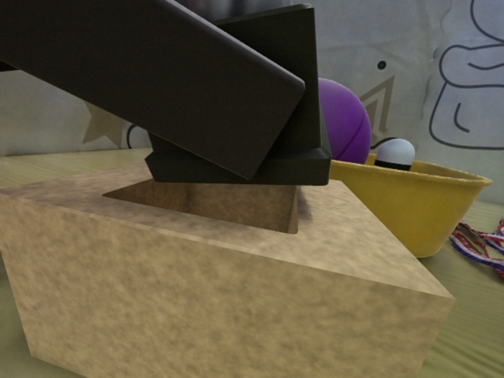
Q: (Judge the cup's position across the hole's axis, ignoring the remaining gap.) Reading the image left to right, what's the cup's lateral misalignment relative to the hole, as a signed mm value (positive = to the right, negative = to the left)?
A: +8.4 mm

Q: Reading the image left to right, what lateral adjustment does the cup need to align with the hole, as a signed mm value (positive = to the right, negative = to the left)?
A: -8.4 mm

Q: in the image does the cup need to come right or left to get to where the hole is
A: left

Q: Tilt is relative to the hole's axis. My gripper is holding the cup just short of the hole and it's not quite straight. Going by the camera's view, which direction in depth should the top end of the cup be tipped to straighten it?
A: Away from the camera

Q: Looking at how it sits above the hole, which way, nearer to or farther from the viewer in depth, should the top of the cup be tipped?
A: Away from the viewer

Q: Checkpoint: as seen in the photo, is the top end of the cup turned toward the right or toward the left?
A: left

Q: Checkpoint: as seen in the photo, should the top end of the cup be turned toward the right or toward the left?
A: right

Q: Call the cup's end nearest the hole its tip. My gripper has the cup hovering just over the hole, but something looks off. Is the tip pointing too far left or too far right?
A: Too far right.

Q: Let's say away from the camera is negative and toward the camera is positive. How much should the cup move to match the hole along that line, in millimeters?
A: +6.3 mm
